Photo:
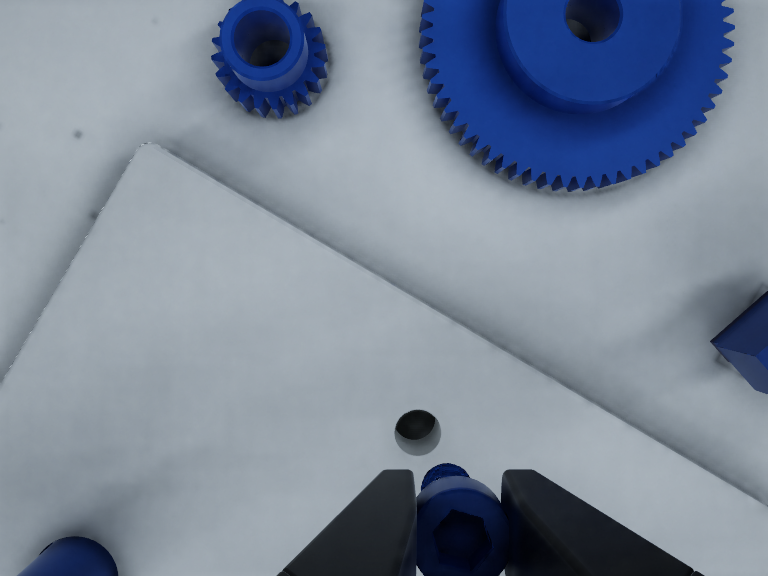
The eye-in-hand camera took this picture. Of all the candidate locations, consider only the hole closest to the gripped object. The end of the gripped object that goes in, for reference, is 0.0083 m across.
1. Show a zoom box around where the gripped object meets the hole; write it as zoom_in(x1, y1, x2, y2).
zoom_in(320, 346, 550, 576)
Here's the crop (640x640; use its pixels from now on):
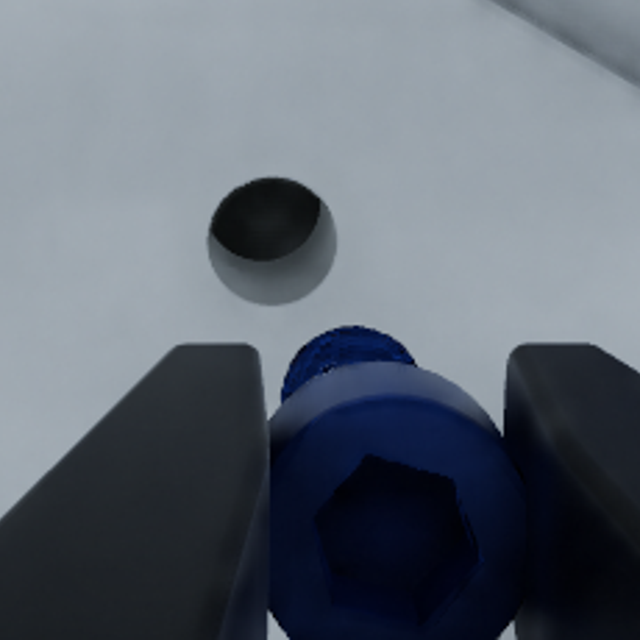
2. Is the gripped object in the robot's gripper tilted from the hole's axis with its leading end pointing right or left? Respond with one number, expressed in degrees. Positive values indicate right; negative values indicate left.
1
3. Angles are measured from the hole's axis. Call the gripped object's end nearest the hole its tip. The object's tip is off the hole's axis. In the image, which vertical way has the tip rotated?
Down
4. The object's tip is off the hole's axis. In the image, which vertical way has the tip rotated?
Down
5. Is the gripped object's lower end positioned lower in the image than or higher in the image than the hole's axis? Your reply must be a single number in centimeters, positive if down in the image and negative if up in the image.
0.25
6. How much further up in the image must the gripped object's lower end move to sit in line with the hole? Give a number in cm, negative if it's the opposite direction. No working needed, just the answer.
0.25
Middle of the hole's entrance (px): [272, 241]
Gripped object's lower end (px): [352, 395]
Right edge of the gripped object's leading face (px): [424, 395]
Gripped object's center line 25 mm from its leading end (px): [388, 516]
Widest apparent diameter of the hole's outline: 128 px
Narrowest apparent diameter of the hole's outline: 125 px
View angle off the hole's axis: 12 deg
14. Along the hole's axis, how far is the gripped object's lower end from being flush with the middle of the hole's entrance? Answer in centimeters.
Can't tell exactly from nearly end-on: about 2.70 to 4.40 cm. A look from the side would settle it.
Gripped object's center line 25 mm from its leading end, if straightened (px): [400, 545]
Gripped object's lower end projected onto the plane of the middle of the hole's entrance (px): [313, 276]
